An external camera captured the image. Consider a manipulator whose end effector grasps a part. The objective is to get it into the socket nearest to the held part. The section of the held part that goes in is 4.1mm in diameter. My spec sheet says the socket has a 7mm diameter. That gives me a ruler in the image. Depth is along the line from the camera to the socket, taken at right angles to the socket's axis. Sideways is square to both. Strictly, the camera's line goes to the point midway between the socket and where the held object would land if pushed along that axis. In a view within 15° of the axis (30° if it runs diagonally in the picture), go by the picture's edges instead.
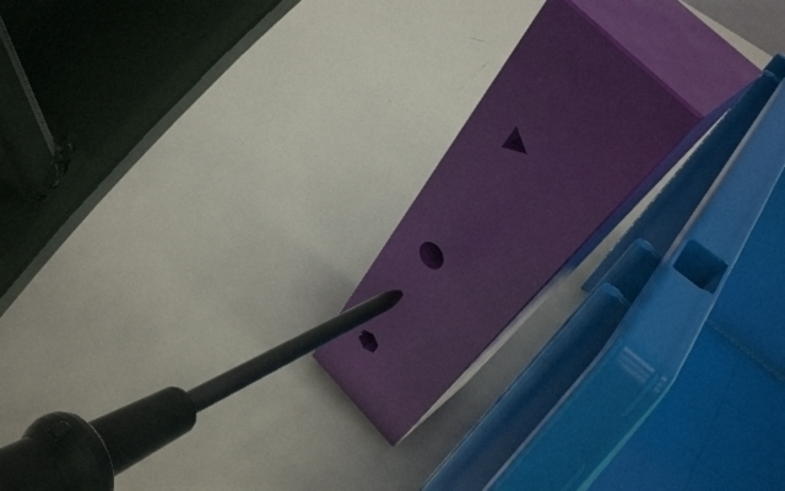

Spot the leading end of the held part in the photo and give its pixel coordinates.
(400, 293)
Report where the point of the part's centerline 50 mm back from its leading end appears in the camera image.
(243, 375)
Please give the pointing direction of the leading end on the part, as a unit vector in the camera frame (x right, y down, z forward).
[0.57, -0.25, 0.78]
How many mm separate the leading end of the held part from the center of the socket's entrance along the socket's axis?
9 mm
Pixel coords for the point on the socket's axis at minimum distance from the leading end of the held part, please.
(407, 271)
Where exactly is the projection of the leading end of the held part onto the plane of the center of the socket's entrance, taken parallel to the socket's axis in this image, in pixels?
(424, 277)
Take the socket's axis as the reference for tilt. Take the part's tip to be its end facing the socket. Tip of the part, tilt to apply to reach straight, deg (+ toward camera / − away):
7°
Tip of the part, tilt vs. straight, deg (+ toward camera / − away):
-7°
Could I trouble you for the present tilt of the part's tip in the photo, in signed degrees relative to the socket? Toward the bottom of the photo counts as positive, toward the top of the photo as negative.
+4°
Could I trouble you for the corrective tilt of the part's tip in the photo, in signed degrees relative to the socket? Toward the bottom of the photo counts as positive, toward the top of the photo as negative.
-4°
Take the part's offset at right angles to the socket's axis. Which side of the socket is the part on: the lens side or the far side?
the far side
